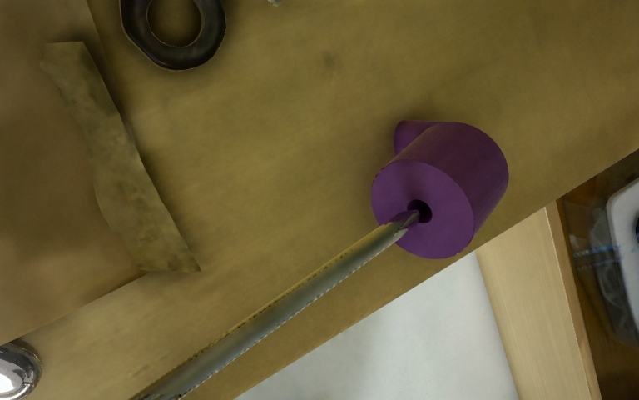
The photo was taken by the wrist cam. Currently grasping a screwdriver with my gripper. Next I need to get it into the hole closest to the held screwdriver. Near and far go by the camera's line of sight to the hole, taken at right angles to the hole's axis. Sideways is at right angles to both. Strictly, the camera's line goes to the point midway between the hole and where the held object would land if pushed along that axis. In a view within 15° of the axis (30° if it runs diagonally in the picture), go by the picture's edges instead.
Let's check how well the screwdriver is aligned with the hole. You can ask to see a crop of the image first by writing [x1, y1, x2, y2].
[330, 170, 440, 280]
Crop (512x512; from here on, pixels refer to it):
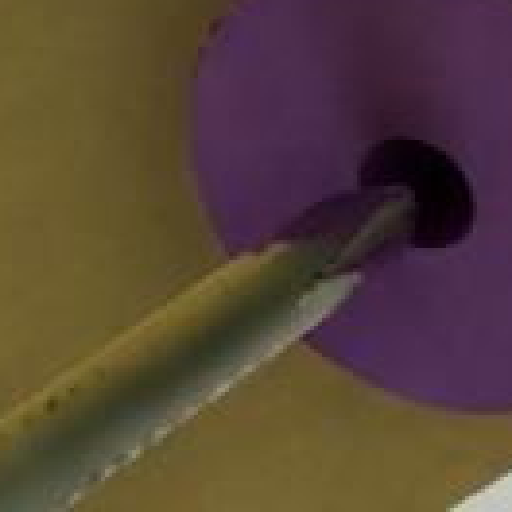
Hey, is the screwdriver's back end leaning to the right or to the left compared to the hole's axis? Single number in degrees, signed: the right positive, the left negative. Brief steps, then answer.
Leading end at [405, 199]
30 mm back along its center line: [94, 420]
If it were straight, that would be at [167, 461]
The difference has a component of 82.1 px to the left
At about 17.93 px/mm, that's 82.1 / 17.93 = 4.6 mm
Its back end leans asin(4.6 / 30) = 9° that way, so its leading end points to the right
Answer: -9
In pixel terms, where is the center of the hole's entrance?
[415, 194]
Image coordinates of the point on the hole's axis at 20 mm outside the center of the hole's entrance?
[266, 358]
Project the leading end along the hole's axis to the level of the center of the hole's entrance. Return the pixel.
[415, 188]
